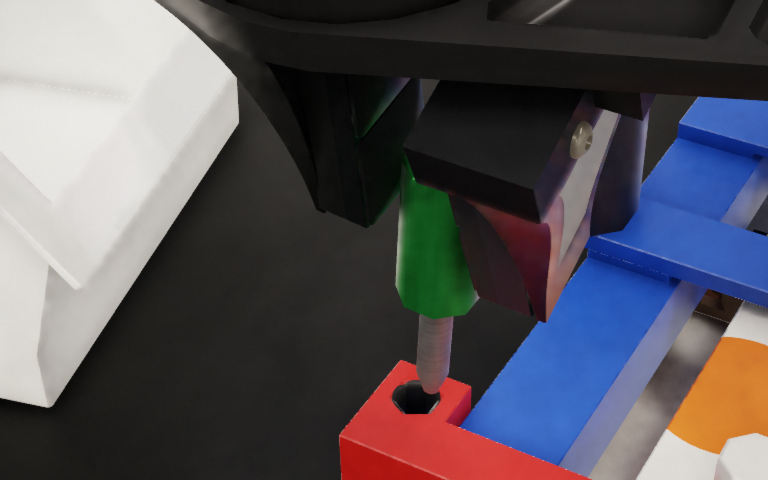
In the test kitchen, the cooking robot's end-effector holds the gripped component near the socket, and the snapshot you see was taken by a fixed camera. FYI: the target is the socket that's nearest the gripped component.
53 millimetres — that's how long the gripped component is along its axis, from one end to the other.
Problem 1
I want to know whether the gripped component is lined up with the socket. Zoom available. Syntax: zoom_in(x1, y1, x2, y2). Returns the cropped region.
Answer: zoom_in(210, 180, 510, 480)
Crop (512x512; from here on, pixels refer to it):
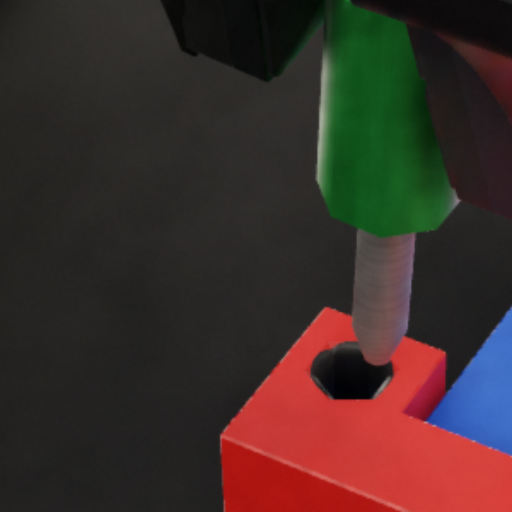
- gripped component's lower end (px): (377, 357)
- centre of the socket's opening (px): (352, 370)
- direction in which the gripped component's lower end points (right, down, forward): [-0.03, 0.76, 0.64]
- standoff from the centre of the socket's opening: 9.7 mm
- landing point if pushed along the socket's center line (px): (377, 420)

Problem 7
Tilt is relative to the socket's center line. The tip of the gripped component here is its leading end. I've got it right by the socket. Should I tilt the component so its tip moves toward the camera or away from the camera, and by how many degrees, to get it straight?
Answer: Tip toward the camera, 2°

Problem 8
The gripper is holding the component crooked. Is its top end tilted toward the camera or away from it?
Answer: toward

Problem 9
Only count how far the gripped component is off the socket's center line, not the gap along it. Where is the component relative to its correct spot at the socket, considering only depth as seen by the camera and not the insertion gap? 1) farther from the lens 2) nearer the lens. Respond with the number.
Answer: 2

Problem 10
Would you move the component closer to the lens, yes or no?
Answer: No

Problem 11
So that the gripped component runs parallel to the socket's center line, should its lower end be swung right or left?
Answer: right

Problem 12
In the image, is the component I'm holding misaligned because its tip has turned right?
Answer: No
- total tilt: 3°
